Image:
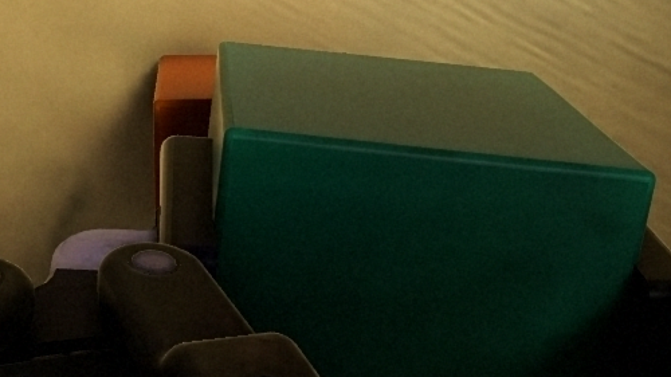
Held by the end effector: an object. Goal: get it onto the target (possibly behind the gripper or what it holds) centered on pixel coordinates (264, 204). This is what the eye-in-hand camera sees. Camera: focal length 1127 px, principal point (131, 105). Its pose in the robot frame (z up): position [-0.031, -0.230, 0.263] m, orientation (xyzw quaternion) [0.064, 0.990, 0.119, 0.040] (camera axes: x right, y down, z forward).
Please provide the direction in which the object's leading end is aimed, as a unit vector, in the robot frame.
[0.01, -0.02, -1.00]

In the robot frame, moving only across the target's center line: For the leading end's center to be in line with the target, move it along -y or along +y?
+y

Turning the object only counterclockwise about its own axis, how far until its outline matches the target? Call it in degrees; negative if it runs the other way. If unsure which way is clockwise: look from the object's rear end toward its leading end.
7

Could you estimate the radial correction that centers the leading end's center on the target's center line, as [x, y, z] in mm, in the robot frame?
[14.3, 3.2, 0.0]

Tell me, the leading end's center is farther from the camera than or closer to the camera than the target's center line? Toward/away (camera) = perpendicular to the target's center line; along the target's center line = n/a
Closer

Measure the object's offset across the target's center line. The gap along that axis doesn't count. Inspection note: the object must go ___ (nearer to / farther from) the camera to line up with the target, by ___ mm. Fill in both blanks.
Farther from, 1 mm

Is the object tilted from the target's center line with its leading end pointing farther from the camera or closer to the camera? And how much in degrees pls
1° closer

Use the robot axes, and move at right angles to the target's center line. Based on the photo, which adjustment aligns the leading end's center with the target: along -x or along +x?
+x

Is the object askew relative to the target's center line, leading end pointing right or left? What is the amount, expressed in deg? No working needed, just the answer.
0°
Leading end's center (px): (354, 205)
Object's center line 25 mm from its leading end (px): (378, 265)
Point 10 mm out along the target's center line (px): (267, 224)
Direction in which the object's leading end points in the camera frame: [0.05, -0.26, 0.97]
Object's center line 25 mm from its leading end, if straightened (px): (376, 263)
